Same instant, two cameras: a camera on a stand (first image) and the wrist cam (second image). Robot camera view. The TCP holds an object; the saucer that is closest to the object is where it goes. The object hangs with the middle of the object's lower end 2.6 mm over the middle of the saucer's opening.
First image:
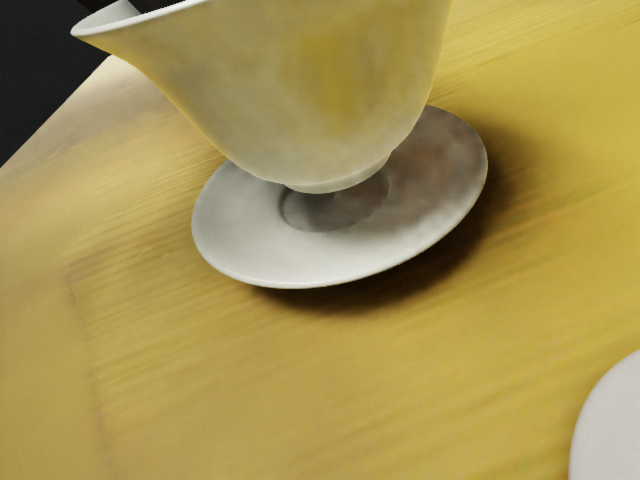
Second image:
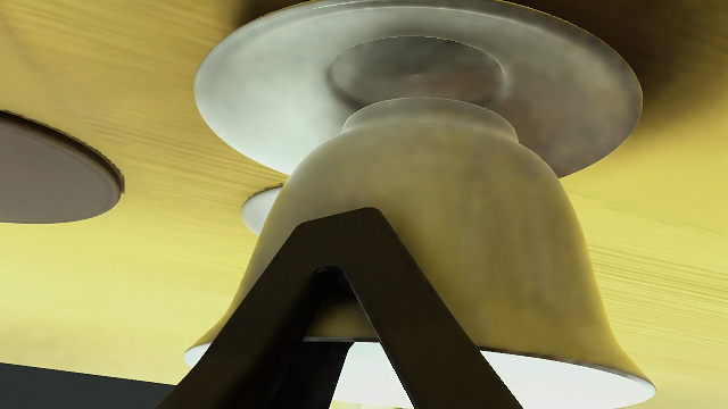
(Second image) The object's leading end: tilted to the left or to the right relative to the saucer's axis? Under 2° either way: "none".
none

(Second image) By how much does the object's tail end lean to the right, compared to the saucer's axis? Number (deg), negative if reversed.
-1.1
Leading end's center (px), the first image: (333, 156)
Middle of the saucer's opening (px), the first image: (327, 168)
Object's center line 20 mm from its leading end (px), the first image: (316, 95)
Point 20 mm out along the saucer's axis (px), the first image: (309, 108)
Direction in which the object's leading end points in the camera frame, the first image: [0.26, 0.67, 0.69]
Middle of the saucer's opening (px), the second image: (414, 121)
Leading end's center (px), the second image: (429, 134)
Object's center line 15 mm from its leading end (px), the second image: (425, 201)
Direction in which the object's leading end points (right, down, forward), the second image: [0.08, -0.94, 0.32]
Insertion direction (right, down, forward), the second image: [0.06, -0.94, 0.34]
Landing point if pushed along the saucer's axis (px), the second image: (429, 123)
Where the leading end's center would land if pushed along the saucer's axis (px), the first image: (335, 163)
